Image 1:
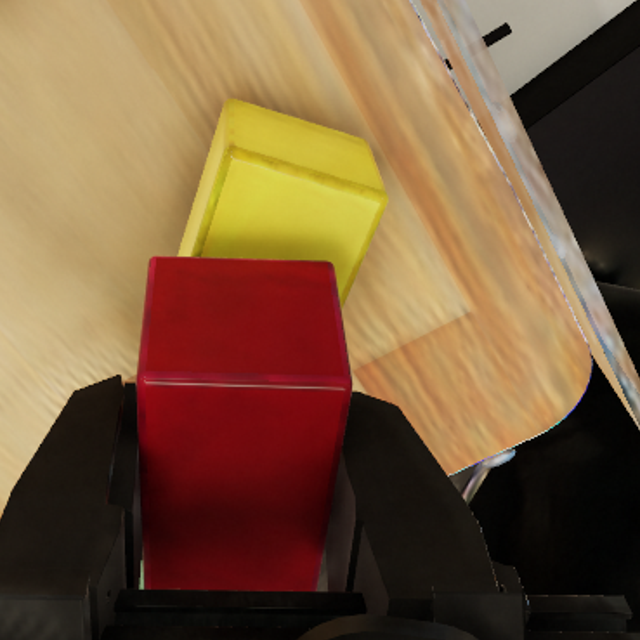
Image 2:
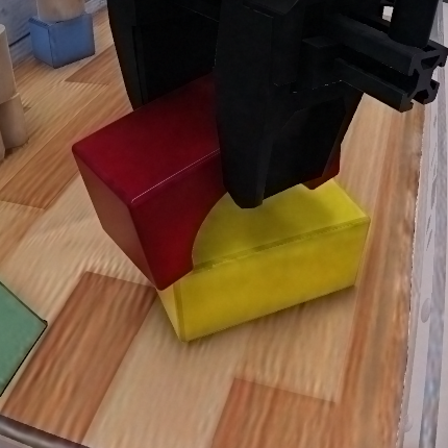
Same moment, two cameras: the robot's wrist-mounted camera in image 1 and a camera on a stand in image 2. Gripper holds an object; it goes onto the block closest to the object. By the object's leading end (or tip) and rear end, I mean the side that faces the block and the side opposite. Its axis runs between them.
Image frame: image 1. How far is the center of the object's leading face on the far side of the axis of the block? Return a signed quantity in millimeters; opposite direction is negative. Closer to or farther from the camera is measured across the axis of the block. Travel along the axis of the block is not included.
9.9
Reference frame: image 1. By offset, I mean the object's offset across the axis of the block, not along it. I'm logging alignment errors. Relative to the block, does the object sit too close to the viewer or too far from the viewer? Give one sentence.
It sits too far from the viewer.
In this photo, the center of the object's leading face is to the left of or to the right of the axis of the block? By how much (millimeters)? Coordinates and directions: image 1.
3.9 mm left
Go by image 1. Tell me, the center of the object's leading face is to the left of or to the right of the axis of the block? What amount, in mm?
3.9 mm left
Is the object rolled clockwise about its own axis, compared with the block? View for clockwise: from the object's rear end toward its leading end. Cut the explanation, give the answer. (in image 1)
No
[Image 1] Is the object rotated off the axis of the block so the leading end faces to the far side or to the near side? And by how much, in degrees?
9° to the near side
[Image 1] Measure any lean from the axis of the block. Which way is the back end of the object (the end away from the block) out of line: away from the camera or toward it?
Away from the camera
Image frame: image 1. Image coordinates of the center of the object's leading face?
(233, 393)
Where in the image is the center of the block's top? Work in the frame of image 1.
(253, 325)
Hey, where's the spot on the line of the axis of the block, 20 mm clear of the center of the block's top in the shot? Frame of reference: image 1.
(256, 386)
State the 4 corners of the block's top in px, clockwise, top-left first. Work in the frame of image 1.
(225, 145), (393, 196), (276, 469), (134, 434)
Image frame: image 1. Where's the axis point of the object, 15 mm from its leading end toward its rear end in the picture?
(234, 454)
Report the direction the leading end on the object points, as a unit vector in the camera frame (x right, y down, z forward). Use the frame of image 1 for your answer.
[-0.01, -0.66, 0.75]
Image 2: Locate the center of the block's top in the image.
(258, 212)
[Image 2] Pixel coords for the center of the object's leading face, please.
(223, 200)
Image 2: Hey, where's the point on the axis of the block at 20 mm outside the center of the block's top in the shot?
(262, 153)
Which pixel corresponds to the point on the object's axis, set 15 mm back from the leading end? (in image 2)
(216, 157)
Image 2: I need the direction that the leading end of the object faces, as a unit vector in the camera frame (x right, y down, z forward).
[0.02, 0.57, 0.82]
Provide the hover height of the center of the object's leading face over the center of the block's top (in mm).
7.2
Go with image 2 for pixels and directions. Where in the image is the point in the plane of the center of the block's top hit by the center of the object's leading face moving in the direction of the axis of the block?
(222, 220)
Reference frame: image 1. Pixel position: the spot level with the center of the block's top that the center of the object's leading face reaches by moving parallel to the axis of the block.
(233, 371)
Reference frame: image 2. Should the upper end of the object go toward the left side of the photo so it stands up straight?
No
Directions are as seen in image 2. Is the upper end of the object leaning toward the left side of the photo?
Yes
